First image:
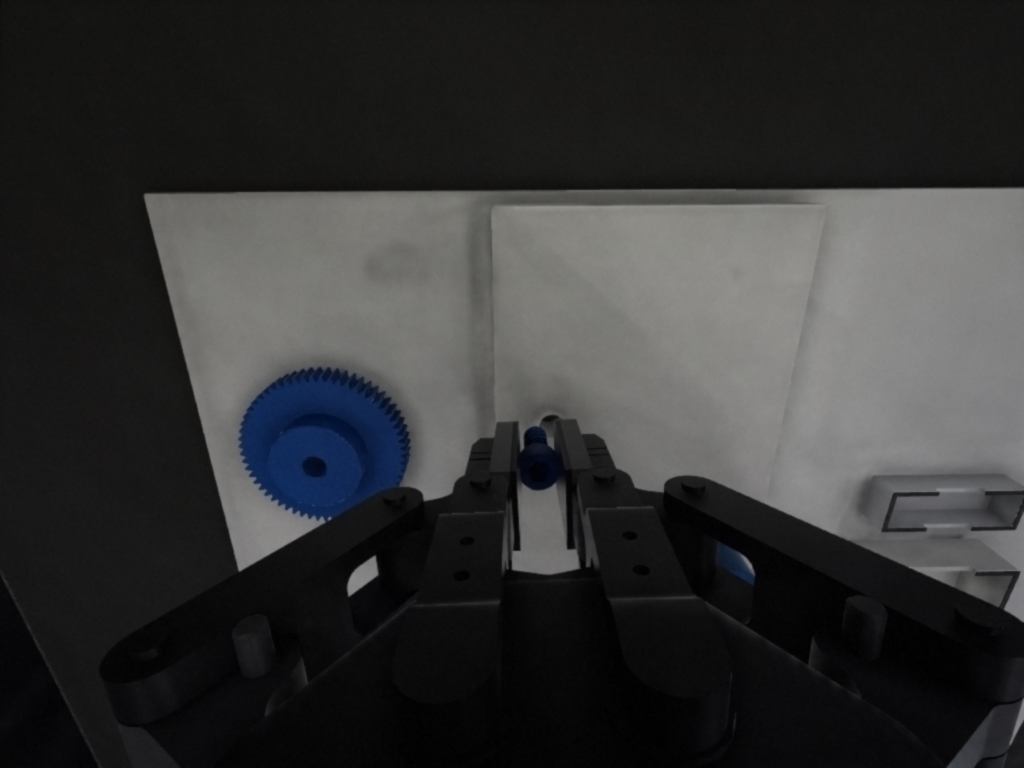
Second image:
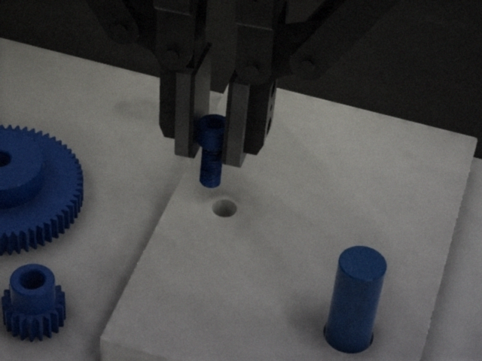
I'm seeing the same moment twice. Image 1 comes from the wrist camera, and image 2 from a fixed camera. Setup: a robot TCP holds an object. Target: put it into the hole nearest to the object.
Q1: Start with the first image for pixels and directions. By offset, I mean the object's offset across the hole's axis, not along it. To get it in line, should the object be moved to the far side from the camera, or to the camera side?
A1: To the far side from the camera, 2.4 mm.
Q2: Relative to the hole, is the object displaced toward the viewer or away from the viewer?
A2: Toward the viewer
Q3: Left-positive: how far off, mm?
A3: 6.4 mm
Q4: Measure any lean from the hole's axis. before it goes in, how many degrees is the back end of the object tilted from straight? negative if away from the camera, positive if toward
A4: +5°
